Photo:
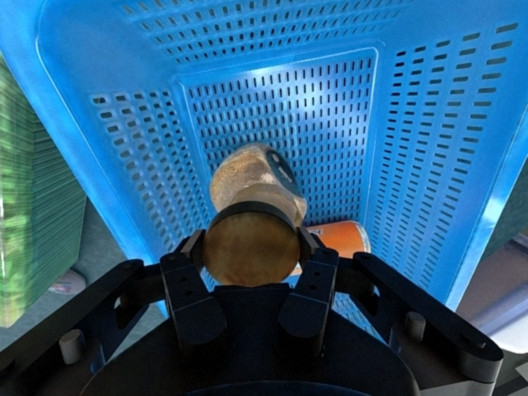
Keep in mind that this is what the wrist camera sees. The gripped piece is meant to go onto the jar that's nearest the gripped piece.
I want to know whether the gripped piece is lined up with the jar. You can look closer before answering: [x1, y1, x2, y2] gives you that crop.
[170, 140, 350, 320]
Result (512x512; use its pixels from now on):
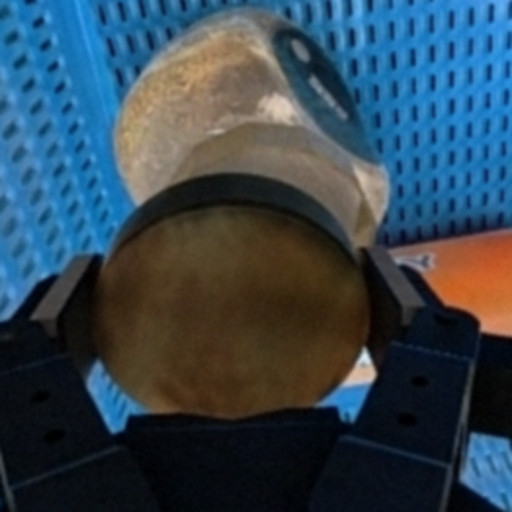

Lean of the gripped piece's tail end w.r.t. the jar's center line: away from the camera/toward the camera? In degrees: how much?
Toward, 5°

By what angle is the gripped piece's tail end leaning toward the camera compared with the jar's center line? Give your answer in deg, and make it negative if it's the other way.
5

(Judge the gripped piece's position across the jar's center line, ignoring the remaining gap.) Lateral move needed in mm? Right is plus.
10 mm

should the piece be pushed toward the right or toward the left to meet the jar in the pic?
toward the right

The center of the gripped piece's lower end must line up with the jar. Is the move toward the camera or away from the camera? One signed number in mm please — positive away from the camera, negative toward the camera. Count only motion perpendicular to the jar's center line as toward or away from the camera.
-7

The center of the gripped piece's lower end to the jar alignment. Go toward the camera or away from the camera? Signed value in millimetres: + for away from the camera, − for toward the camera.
-7

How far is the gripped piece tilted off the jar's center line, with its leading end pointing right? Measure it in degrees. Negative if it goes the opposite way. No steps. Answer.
0
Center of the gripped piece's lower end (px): (232, 286)
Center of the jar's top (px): (267, 243)
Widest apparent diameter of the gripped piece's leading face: 253 px
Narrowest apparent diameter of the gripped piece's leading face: 213 px
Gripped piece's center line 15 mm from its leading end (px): (232, 322)
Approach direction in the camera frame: [-0.07, -0.46, 0.88]
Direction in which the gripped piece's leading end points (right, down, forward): [-0.06, -0.39, 0.92]
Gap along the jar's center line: 8 mm
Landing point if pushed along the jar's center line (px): (231, 267)
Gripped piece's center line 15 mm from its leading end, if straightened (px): (233, 327)
